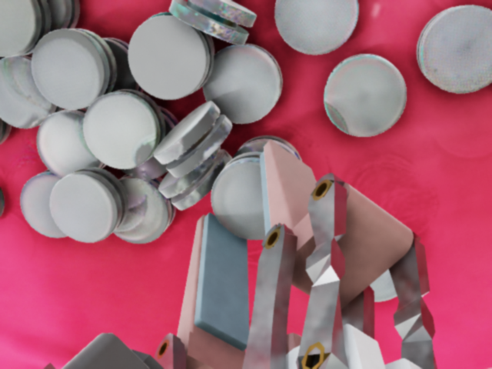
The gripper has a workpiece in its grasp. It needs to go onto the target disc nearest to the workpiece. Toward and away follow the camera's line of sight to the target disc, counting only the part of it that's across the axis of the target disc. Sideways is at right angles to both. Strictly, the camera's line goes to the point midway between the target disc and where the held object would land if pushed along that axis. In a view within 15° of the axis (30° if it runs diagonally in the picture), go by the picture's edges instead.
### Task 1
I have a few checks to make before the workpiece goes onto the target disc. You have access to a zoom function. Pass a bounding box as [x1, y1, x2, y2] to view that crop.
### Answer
[200, 100, 350, 250]
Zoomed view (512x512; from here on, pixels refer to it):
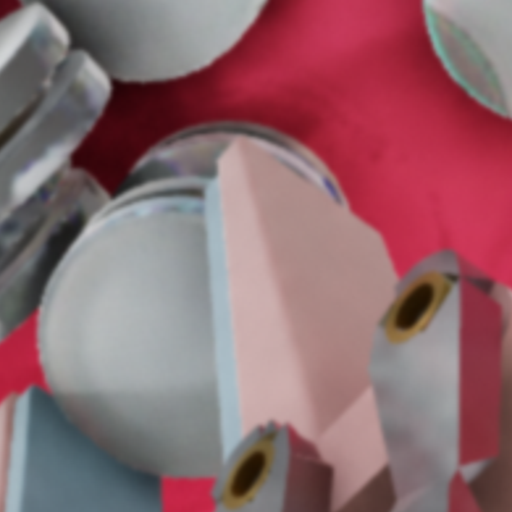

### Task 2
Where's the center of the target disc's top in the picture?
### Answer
x=218, y=266

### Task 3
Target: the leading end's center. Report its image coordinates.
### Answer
x=197, y=308

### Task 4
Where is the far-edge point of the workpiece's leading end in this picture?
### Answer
x=141, y=419

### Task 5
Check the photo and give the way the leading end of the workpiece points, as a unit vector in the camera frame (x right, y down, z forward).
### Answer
[0.18, -0.35, 0.92]

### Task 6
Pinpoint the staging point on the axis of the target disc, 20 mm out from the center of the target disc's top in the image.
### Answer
x=194, y=314

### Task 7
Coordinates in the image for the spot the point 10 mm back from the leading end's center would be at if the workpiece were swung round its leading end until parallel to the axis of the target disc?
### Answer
x=184, y=334

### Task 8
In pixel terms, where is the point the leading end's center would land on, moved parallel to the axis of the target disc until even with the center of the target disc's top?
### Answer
x=219, y=265

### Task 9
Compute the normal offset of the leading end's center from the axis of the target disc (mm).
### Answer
0
